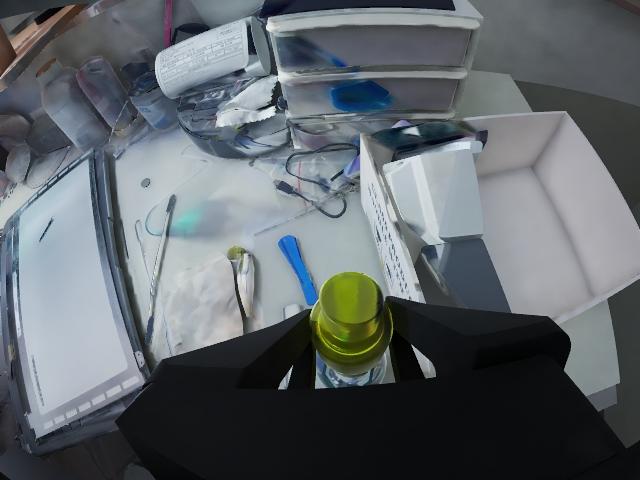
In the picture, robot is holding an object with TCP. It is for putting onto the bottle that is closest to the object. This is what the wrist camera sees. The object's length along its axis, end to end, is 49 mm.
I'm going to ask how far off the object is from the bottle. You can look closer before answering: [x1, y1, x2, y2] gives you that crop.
[230, 230, 410, 410]
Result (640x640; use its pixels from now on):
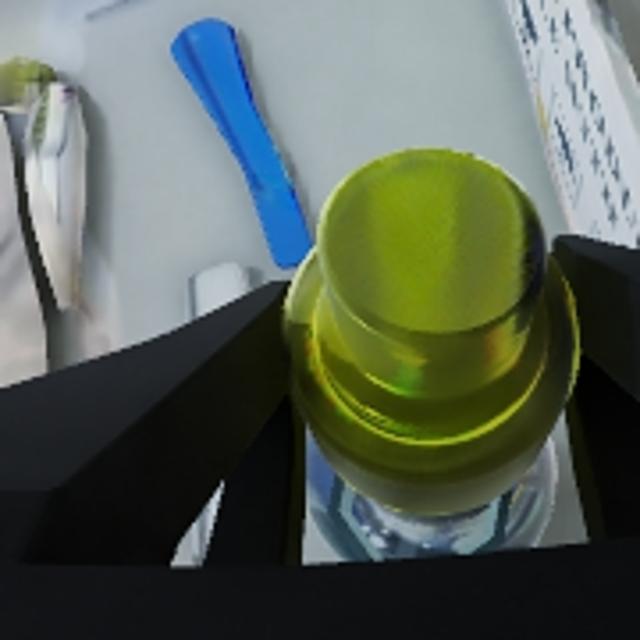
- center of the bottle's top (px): (422, 493)
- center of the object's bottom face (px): (428, 391)
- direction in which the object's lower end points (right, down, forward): [0.08, 0.52, 0.85]

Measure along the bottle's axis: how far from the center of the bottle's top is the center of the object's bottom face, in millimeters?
Can't tell exactly from nearly end-on: about 9 to 24 mm. A side view would help.
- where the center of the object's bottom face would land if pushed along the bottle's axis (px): (428, 405)

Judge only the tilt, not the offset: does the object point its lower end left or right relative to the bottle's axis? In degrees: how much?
0°

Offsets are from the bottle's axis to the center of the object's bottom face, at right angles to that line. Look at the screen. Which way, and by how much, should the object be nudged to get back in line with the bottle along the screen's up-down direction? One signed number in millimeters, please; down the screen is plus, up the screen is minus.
+11.3 mm

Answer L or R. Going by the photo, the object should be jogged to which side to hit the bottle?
L

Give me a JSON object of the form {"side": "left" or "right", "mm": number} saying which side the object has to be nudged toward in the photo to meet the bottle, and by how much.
{"side": "left", "mm": 0.9}

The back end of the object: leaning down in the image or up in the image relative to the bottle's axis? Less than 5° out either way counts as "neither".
up

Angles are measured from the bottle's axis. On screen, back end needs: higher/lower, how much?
Lower, 6°
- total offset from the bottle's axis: 11.3 mm
